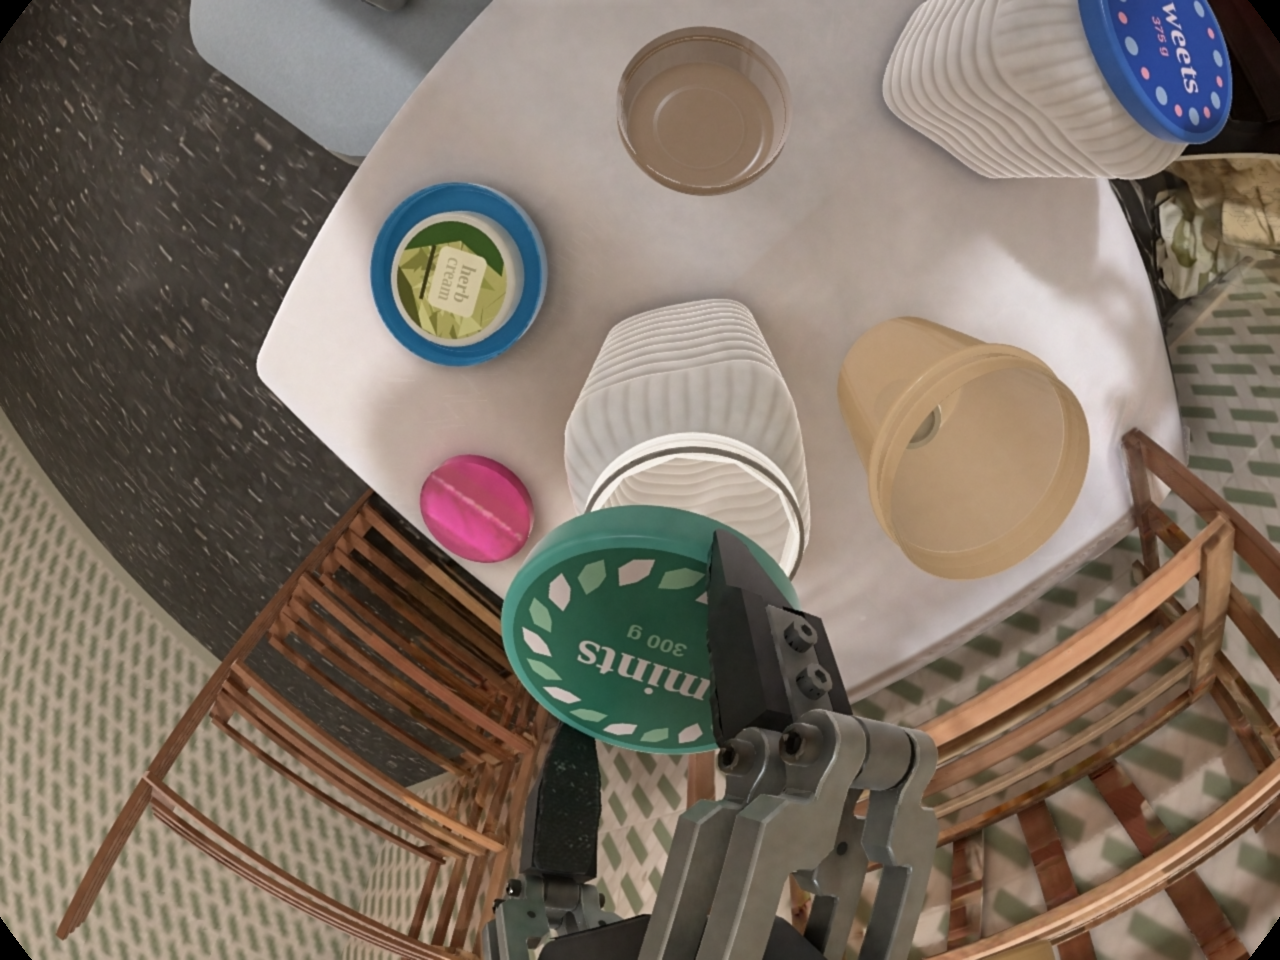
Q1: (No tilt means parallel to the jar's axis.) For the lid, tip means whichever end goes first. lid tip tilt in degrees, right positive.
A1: 6
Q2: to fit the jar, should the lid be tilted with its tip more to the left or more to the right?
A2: left
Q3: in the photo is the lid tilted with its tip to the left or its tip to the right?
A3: right
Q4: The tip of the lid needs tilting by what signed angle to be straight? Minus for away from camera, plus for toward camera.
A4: +4°
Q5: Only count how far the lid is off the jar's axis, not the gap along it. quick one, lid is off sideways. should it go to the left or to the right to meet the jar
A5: to the right
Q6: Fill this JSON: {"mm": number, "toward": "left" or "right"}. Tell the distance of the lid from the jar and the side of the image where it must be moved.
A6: {"mm": 11, "toward": "right"}
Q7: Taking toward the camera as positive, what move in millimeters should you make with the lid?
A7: -5 mm
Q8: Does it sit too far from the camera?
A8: No.
